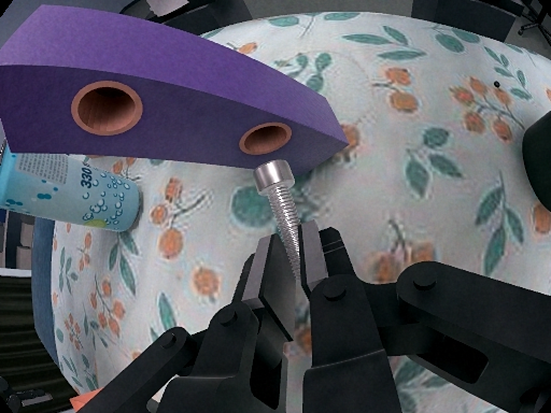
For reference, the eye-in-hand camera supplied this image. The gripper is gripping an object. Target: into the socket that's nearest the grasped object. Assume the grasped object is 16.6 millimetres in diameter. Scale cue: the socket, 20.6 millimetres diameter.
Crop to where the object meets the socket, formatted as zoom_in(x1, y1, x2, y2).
zoom_in(120, 60, 340, 280)
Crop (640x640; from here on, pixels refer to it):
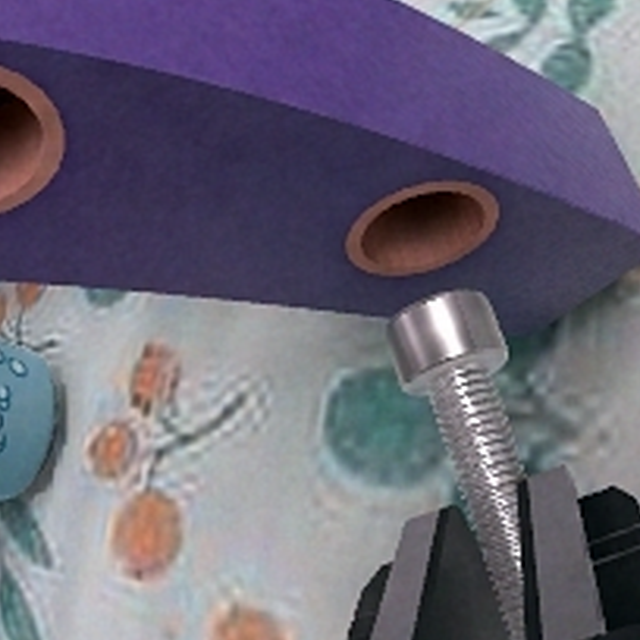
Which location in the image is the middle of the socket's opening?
(423, 232)
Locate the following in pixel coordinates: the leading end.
(435, 314)
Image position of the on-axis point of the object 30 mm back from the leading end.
(499, 501)
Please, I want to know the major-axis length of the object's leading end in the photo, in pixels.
109 px
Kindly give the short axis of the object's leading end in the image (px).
40 px
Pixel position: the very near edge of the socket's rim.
(412, 196)
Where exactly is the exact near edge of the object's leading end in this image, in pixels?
(428, 294)
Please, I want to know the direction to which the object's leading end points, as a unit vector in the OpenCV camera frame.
[-0.31, -0.93, 0.21]
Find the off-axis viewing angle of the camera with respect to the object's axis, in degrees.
69°
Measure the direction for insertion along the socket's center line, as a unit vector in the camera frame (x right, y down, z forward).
[-0.28, -0.92, 0.28]
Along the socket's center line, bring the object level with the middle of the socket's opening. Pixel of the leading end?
(411, 238)
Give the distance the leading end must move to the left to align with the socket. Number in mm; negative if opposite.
-2.2
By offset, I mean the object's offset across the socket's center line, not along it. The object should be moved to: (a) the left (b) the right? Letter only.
b
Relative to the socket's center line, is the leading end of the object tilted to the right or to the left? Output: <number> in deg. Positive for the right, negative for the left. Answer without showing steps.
-1
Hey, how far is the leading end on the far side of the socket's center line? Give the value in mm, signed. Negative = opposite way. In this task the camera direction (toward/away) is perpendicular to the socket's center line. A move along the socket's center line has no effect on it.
0.8
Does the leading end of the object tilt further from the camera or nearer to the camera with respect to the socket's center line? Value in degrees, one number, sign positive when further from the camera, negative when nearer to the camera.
-4
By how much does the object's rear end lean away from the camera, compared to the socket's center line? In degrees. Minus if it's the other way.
4
